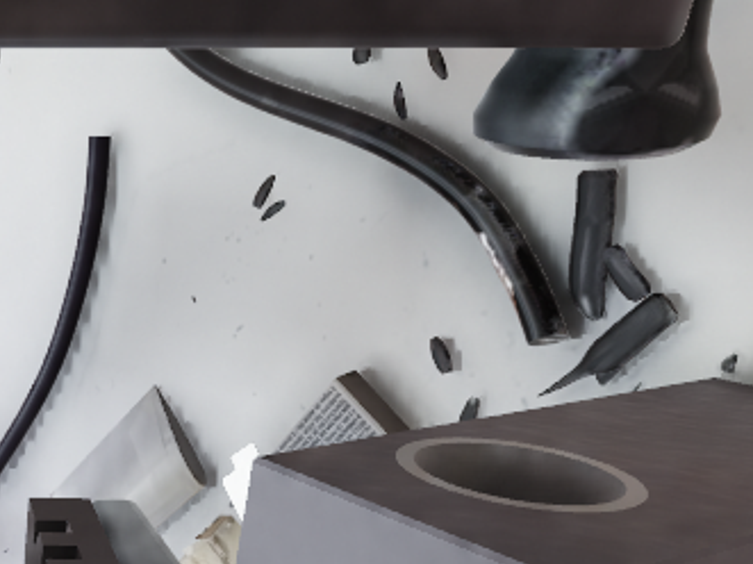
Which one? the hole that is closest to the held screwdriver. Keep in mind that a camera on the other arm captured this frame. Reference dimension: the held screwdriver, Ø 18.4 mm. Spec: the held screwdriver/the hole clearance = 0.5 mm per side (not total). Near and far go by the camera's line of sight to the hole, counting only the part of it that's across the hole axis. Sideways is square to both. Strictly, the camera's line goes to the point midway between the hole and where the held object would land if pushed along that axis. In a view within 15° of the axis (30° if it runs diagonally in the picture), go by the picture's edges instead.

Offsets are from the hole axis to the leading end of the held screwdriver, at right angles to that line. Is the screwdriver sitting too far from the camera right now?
No
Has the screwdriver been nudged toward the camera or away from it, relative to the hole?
Toward it
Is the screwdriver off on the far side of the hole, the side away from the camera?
No
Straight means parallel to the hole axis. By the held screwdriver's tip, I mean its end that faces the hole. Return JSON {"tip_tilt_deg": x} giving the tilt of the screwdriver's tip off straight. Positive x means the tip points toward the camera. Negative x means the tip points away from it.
{"tip_tilt_deg": -8}
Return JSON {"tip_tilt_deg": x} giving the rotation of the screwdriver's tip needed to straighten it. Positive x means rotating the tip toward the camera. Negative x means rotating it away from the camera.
{"tip_tilt_deg": 8}
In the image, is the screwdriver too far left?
Yes
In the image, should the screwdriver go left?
No
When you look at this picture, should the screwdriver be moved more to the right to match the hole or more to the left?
right
